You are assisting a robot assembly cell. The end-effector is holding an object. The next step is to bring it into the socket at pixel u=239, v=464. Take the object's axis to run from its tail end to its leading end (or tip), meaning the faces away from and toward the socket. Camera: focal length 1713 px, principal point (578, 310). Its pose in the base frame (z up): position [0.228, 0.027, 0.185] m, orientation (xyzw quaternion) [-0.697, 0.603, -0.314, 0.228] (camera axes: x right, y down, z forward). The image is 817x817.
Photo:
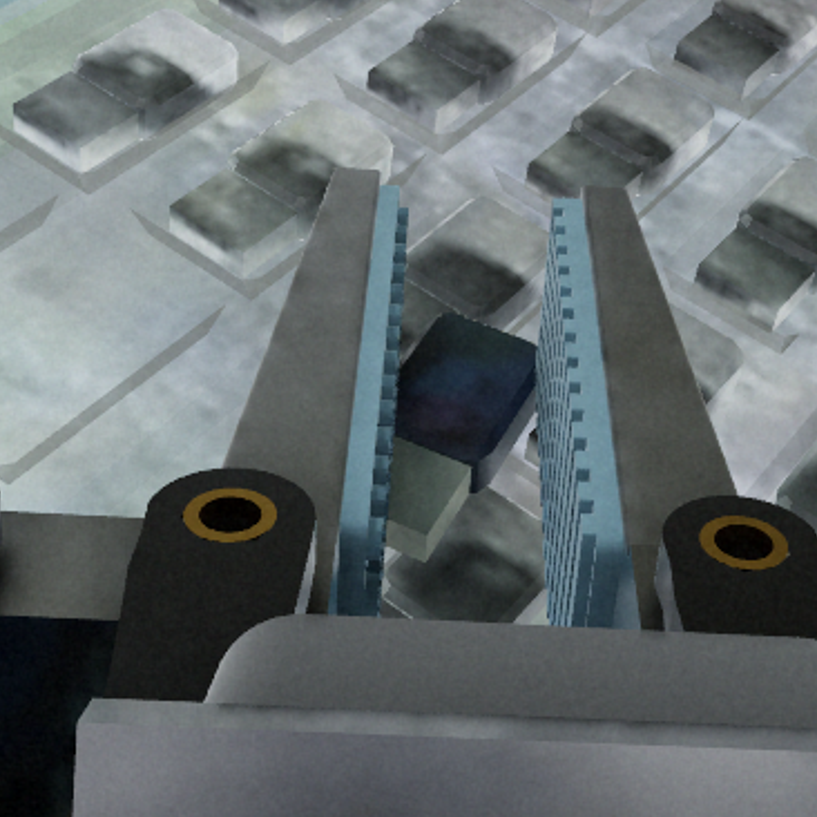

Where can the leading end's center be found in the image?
(436, 453)
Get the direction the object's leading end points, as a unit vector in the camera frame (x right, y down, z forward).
[-0.10, 0.71, 0.69]
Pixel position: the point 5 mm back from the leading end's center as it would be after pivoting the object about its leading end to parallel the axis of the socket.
(441, 423)
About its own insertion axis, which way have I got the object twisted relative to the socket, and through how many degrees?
Counterclockwise, through 11 degrees.
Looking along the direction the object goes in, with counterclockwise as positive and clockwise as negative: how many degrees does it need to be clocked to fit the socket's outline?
-11°
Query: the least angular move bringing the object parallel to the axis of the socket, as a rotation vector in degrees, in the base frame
[4, -1, 0]
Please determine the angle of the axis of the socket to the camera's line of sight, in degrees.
39
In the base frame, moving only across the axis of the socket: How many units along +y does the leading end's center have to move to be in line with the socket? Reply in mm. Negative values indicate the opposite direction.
20.8
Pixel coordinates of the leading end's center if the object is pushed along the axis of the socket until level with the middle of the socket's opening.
(431, 485)
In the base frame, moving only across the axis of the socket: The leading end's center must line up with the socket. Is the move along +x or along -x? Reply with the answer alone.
-x
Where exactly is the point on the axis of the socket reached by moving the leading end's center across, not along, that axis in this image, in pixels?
(240, 431)
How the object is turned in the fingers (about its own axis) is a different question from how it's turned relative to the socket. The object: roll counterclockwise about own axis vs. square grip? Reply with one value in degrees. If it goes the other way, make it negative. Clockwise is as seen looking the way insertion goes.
-25
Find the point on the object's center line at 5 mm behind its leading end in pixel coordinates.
(438, 422)
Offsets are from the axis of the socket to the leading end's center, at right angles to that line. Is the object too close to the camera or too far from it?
Too close
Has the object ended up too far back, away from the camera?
No
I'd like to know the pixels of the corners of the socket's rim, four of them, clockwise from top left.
(53, 511), (276, 335), (408, 421), (195, 615)
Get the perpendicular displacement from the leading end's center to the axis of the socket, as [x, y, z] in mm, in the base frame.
[-1.4, 20.8, 0.0]
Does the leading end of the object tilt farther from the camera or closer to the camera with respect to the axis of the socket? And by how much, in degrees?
1° closer
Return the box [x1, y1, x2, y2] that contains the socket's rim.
[53, 335, 408, 615]
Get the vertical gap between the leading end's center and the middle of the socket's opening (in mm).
5.5
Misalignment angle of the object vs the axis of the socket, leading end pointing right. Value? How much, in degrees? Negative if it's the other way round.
4
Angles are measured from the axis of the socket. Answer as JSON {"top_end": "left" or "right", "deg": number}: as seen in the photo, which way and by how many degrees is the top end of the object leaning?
{"top_end": "left", "deg": 4}
